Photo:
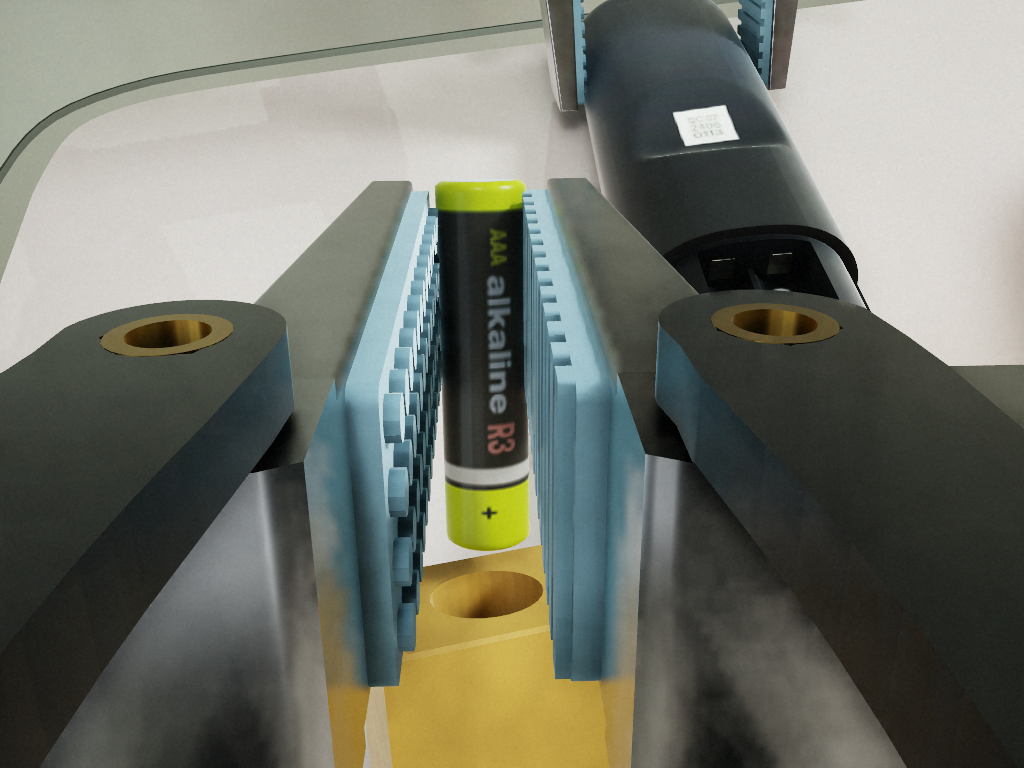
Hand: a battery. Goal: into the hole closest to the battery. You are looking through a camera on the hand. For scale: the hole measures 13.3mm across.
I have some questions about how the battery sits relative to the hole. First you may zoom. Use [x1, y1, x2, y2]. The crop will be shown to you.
[240, 210, 680, 650]
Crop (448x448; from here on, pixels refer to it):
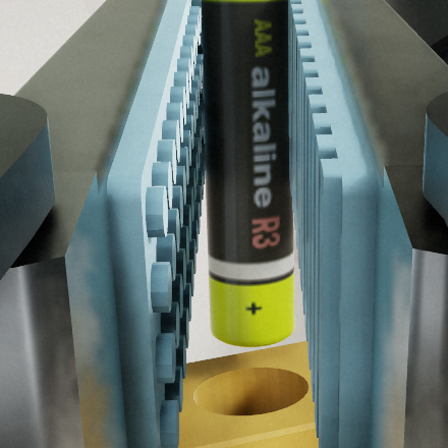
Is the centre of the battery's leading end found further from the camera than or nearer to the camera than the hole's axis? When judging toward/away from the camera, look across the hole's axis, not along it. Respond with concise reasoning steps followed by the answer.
Leading end at (252, 340), hole at (251, 390)
Gap along the axis ≈ 3.1 mm
Pushed straight in, it lands at (254, 364)
Its miss has a component of 25.4 px further from the camera
Scale that way ≈ 3.33 px/mm
Offset = 25.4 / 3.33 = 7.6 mm
Answer: further
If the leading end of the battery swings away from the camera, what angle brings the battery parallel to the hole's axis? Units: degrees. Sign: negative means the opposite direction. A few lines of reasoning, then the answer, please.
Leading end at (252, 340)
30 mm back along its center line: (247, 96)
If it were straight, that would be at (232, 95)
The difference has a component of 1.4 px nearer to the camera
At about 1.04 px/mm, that's 1.4 / 1.04 = 1.3 mm
Its back end leans asin(1.3 / 30) = 2° that way, so its leading end points further from the camera
Answer: -2
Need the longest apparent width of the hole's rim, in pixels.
116 px
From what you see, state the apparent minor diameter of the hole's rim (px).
47 px
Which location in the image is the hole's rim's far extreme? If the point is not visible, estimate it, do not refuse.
(249, 367)
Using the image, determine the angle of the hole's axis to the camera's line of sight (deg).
66°
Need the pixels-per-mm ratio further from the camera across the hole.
3.6
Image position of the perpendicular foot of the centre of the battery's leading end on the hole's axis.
(248, 364)
